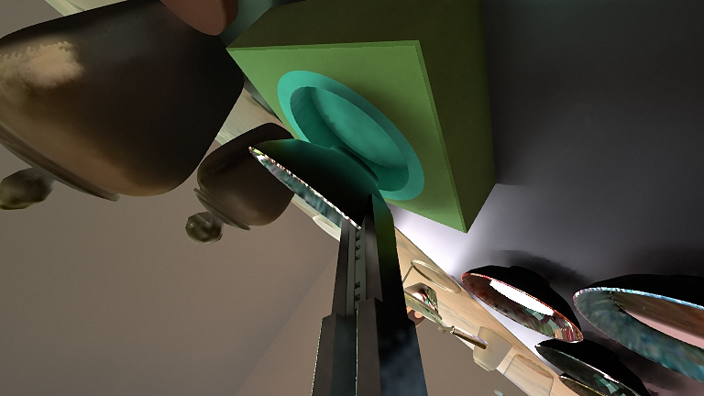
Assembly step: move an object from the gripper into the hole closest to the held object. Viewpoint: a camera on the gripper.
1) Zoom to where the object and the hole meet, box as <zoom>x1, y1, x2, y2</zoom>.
<zoom>230, 0, 520, 290</zoom>
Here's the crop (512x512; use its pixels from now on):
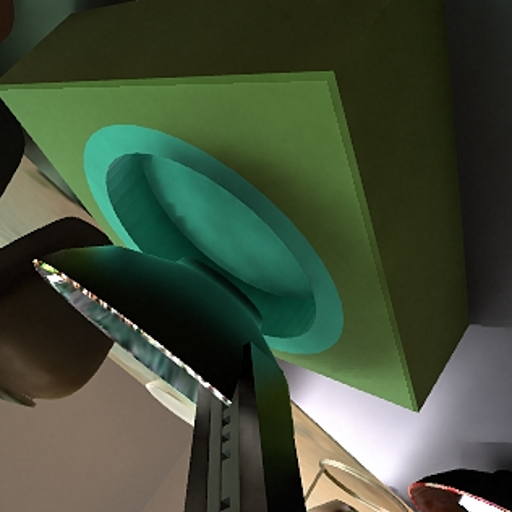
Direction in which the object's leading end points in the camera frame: [0.61, -0.78, 0.16]
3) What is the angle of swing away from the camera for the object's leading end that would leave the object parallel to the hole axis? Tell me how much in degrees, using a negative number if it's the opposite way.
7
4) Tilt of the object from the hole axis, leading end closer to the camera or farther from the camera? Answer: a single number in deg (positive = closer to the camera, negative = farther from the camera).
7
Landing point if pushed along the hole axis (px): x=235, y=273
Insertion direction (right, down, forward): [0.57, -0.77, 0.28]
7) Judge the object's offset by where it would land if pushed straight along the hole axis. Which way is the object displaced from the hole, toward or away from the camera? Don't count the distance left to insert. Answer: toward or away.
toward
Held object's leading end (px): x=221, y=292
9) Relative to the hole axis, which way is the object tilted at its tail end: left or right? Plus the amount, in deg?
Left, 1°
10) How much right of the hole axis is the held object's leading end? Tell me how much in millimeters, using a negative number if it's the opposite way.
9.4
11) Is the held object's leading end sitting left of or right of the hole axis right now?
Right
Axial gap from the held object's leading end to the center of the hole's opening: 7.1 mm
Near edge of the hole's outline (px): x=243, y=202
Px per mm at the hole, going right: 3.5
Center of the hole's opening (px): x=206, y=257
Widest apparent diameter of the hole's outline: 259 px
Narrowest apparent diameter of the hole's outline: 106 px
